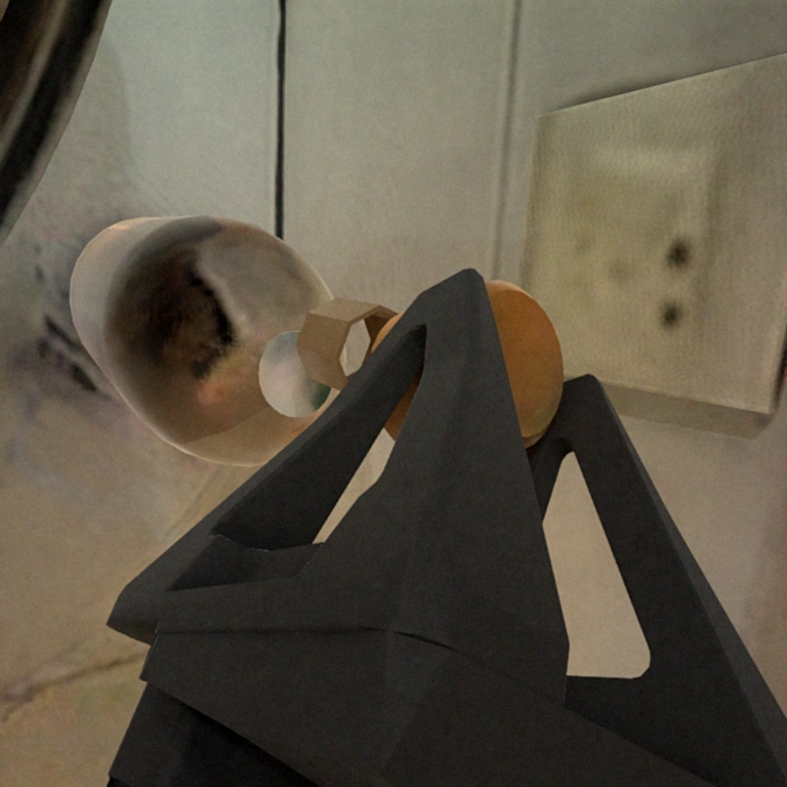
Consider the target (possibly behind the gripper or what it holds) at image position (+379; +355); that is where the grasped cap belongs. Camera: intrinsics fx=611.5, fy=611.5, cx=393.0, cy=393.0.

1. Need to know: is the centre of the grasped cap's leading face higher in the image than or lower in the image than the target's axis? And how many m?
lower, 0.0029 m
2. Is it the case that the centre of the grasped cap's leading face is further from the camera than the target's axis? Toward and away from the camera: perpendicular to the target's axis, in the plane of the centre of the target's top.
no
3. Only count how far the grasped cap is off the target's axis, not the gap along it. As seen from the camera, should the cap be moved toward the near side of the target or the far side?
far
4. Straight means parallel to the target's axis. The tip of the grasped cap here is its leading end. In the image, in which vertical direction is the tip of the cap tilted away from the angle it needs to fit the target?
Down
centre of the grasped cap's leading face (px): [426, 381]
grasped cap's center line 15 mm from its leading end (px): [473, 375]
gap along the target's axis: 0.0344 m
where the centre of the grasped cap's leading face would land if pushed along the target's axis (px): [352, 358]
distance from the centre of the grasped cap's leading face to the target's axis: 0.0087 m
